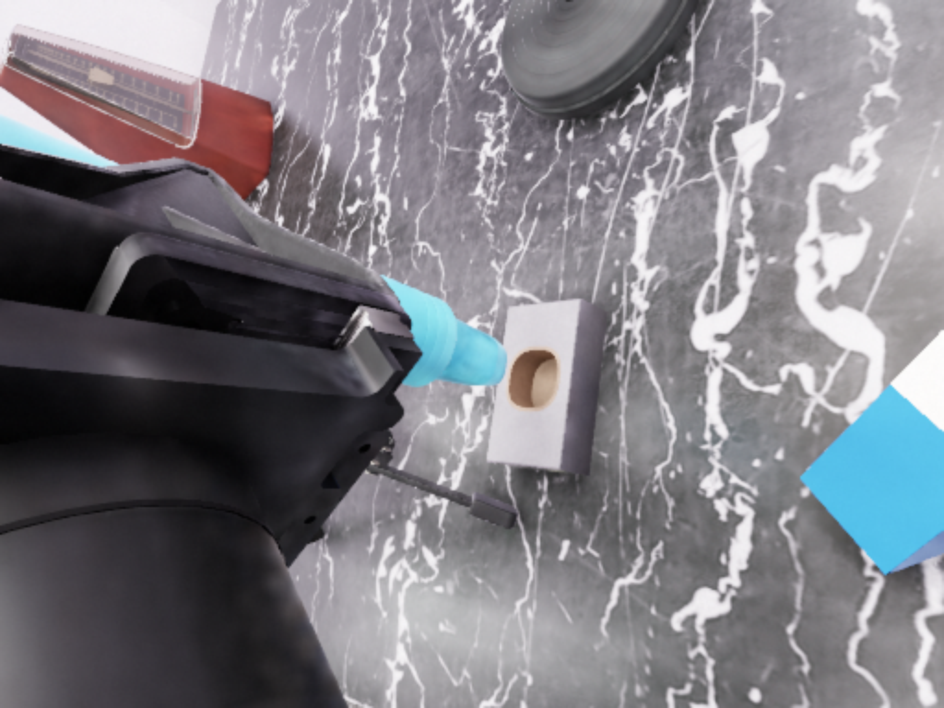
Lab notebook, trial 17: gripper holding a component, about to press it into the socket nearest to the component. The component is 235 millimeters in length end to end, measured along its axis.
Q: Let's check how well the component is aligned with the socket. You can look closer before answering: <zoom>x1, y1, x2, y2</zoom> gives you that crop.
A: <zoom>360, 190, 670, 500</zoom>
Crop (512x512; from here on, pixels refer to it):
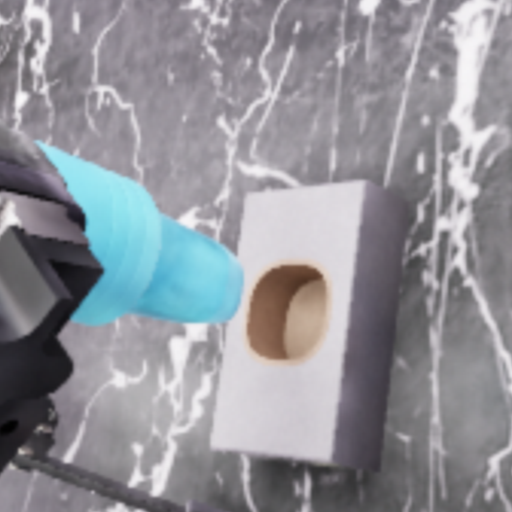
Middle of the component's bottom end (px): (222,290)
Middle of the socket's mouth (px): (286,311)
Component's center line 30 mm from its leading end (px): (129,259)
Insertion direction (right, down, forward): [0.69, 0.24, 0.68]
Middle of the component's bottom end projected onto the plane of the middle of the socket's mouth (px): (309,320)
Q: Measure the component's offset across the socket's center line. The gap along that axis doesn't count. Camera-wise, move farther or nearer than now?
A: Farther
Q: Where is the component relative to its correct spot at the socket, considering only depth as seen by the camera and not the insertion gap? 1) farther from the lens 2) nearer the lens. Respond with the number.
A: 2
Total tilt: 1°
